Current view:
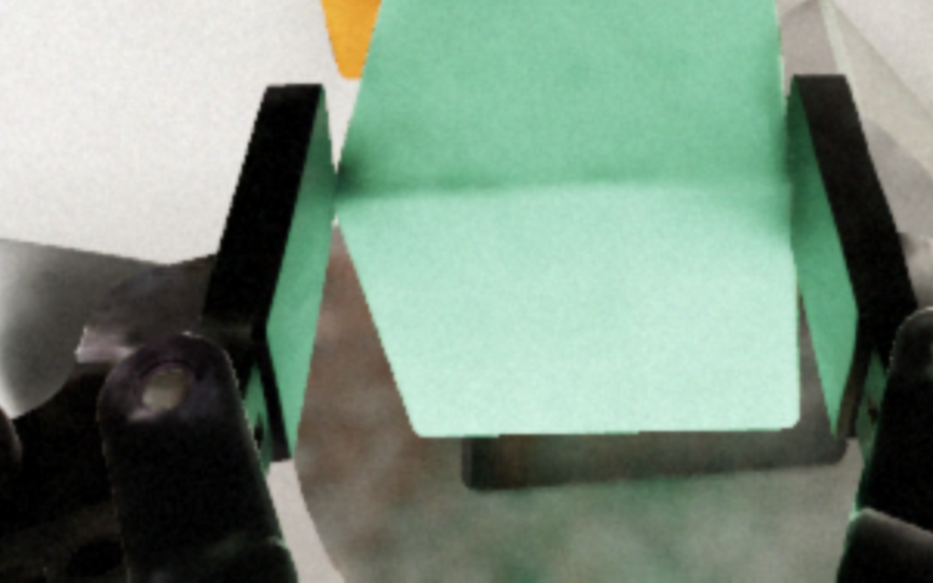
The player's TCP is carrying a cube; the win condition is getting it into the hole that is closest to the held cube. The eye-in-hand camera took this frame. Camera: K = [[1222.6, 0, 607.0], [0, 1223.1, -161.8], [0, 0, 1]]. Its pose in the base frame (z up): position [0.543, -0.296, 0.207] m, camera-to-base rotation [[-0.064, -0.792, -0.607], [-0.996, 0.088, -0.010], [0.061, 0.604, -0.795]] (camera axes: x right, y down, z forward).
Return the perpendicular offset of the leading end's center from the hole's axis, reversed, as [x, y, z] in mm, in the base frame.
[0.0, -5.0, -5.0]

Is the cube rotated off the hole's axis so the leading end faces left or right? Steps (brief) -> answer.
Leading end at (610, 278)
50 mm back along its center line: (563, 80)
If it were straight, that would be at (588, 79)
The difference has a component of 25.4 px left
At about 6.92 px/mm, that's 25.4 / 6.92 = 3.7 mm
Its rear end leans asin(3.7 / 50) = 4° that way, so its leading end points right
Answer: Right

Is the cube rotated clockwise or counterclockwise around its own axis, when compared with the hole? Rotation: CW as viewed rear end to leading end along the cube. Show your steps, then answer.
Across its leading end, its midline runs from (441, 284) to (785, 271)
Matched to the hole, that would run from (439, 298) to (783, 257)
So it's rolled about 5° clockwise
Answer: Clockwise

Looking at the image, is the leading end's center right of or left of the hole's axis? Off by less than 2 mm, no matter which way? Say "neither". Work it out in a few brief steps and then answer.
Leading end at (610, 278), hole at (642, 312)
Gap along the axis ≈ 19.3 mm
Pushed straight in, it lands at (617, 340)
Its miss has a component of 27.8 px left
Scale that way ≈ 5.54 px/mm
Offset = 27.8 / 5.54 = 5.0 mm
Answer: Left

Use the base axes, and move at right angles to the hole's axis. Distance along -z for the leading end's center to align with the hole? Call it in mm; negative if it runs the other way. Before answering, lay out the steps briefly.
Move right ≈ 5.0 mm, along [0.00, -1.00, -0.01]
Move farther from the camera ≈ 4.9 mm, along [0.00, 0.01, -1.00]
z: 5.0 × -0.01 + 4.9 × -1.0 = -5.0 mm
Answer: 5.0

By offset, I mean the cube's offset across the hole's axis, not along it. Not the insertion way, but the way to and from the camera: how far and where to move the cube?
4.9 mm farther from the camera

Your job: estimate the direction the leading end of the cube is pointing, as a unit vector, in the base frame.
[-1.00, -0.07, 0.01]

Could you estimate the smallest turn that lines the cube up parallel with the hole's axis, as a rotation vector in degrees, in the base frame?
[0, 0, -4]

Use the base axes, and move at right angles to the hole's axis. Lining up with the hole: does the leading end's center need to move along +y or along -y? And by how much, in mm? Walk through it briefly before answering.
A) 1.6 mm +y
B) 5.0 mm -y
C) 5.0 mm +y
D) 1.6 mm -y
Move right ≈ 5.0 mm, along [0.00, -1.00, -0.01]
Move farther from the camera ≈ 4.9 mm, along [0.00, 0.01, -1.00]
y: 5.0 × -1.0 + 4.9 × 0.01 = -5.0 mm
Answer: B

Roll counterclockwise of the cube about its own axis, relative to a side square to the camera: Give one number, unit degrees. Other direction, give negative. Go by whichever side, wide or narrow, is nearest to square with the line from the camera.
-14

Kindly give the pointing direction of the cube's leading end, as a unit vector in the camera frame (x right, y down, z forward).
[0.14, 0.79, 0.60]
